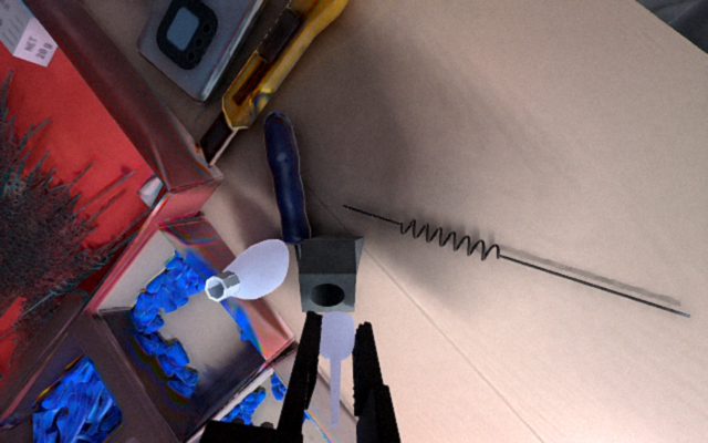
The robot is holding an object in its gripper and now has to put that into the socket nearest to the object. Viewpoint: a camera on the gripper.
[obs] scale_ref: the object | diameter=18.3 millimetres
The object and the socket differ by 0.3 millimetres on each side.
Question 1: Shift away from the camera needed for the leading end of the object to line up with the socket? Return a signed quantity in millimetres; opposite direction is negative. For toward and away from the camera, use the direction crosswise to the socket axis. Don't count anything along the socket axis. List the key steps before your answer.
Leading end at (336, 323), socket at (327, 295)
Gap along the axis ≈ 18.7 mm
Pushed straight in, it lands at (336, 293)
Its miss has a component of 2.6 px toward the camera
Scale that way ≈ 1.24 px/mm
Offset = 2.6 / 1.24 = 2.1 mm
=> 2.1
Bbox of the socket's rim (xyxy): [309, 283, 344, 306]
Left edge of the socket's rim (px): (309, 295)
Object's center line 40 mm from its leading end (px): (334, 411)
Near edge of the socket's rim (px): (327, 283)
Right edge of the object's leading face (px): (354, 323)
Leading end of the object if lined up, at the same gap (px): (325, 325)
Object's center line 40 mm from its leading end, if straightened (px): (334, 412)
